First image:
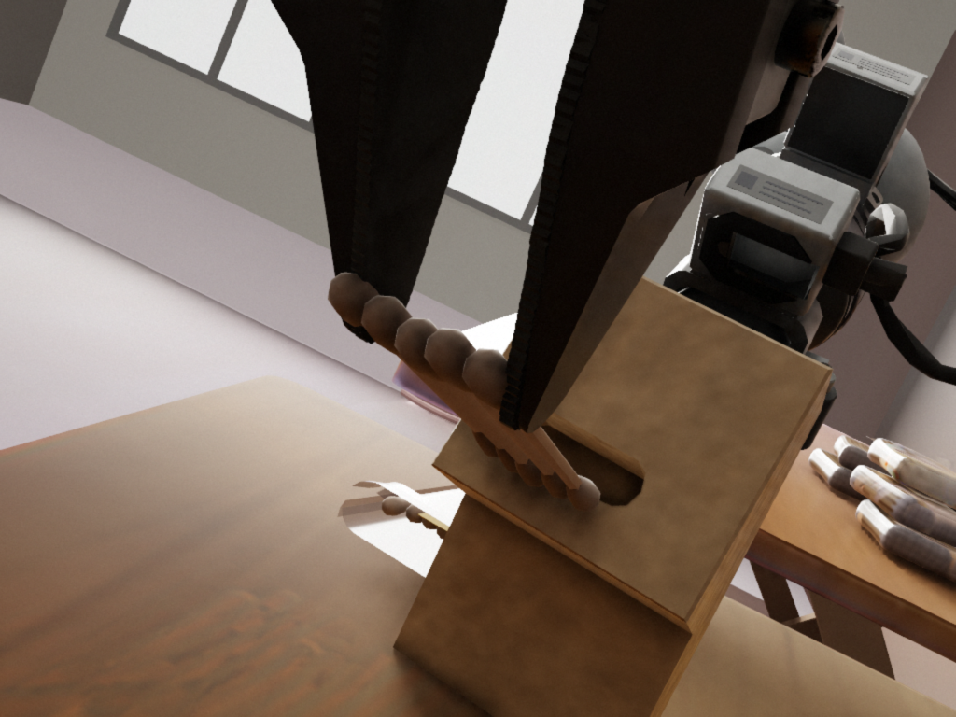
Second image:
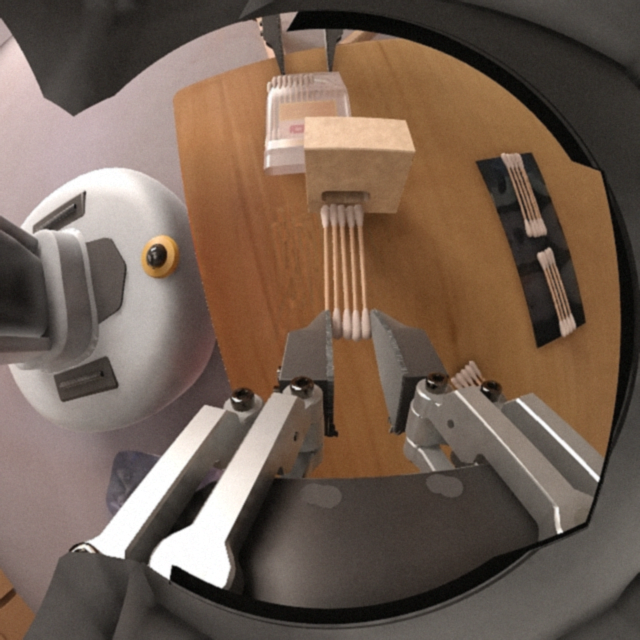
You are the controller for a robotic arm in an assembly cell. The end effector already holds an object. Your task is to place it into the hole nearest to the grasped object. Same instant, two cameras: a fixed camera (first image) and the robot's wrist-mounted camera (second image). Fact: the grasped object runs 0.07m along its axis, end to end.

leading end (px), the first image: (543,476)
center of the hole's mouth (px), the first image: (569,455)
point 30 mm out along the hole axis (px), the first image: (536,401)
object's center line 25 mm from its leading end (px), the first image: (509,438)
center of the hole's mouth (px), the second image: (345,197)
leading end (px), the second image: (342,205)
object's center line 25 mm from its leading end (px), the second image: (344,247)
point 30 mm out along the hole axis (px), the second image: (349,248)
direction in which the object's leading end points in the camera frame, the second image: [-0.01, -0.96, 0.30]
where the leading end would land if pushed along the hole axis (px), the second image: (342,203)
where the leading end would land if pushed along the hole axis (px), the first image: (544,478)

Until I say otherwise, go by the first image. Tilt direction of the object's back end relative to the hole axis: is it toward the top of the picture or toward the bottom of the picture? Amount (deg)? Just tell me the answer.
down, 1 deg

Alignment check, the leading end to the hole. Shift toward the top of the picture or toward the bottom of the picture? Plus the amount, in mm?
up, 3.5 mm

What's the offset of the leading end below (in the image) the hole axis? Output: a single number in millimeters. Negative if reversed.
3.5

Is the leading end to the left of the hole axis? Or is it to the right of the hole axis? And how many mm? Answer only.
left, 4.1 mm

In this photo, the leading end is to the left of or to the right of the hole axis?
left
